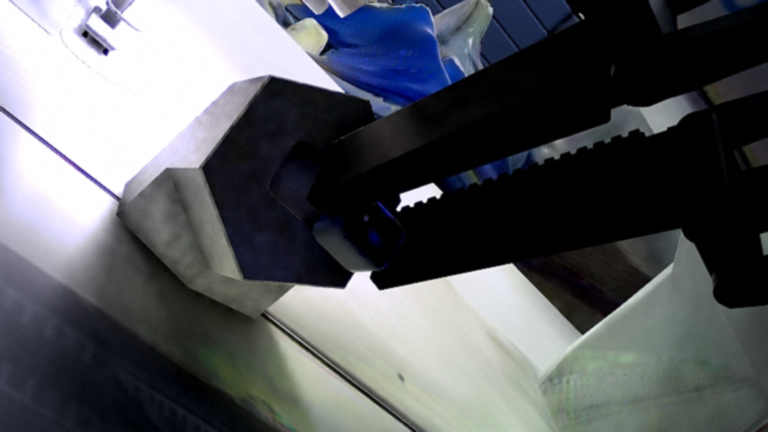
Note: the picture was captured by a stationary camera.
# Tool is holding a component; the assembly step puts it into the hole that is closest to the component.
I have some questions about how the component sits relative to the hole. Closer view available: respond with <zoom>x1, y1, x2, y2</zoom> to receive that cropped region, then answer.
<zoom>150, 40, 460, 350</zoom>
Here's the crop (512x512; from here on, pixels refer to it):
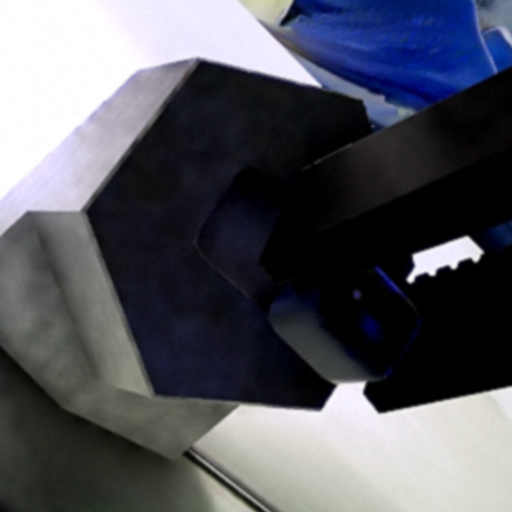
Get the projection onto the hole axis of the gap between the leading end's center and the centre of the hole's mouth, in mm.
13.8 mm
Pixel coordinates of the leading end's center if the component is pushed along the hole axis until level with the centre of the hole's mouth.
[274, 315]
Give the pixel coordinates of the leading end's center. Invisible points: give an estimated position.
[318, 321]
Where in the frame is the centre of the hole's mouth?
[263, 241]
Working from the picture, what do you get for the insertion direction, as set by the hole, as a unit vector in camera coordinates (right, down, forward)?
[-0.56, -0.05, 0.83]
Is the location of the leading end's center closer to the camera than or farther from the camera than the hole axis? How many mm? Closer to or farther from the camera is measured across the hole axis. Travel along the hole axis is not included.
farther, 3.4 mm
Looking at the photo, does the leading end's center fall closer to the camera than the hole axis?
no
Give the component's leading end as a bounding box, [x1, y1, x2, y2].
[257, 251, 376, 391]
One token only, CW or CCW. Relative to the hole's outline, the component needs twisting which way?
CCW
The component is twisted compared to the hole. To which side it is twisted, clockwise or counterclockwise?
Clockwise
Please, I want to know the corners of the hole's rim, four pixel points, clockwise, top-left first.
[248, 156], [336, 238], [278, 323], [185, 243]
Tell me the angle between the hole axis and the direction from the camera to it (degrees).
28.4 deg
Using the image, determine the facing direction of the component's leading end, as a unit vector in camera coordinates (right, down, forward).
[-0.59, 0.10, 0.80]
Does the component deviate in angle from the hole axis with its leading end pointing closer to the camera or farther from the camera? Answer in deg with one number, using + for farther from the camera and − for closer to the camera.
-1.6
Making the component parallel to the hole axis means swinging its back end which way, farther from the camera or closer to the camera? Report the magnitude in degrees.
closer, 1.6 deg
